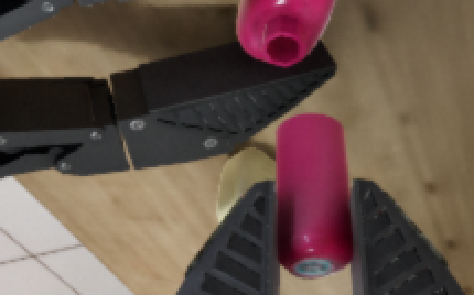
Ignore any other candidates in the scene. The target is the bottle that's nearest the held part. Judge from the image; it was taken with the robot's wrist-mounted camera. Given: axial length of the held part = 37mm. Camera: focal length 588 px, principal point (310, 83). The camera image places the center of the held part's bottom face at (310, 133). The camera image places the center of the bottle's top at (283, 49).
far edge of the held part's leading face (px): (309, 153)
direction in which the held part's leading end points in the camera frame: [-0.04, -0.75, 0.66]

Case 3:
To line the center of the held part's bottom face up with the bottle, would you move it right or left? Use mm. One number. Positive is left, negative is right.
7.8

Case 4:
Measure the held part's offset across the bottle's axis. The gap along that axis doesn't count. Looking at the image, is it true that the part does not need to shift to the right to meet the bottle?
Yes

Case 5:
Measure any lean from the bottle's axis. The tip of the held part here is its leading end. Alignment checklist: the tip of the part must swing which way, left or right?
right

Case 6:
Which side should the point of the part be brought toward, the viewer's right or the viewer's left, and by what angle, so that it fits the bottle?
The viewer's right, 2°
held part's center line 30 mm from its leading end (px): (314, 239)
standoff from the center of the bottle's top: 33.0 mm

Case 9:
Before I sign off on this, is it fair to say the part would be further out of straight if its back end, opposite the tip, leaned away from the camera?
Yes
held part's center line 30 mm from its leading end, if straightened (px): (311, 232)
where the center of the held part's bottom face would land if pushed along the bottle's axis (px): (309, 53)
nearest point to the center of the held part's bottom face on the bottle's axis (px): (280, 129)
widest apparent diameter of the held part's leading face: 69 px
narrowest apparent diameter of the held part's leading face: 41 px
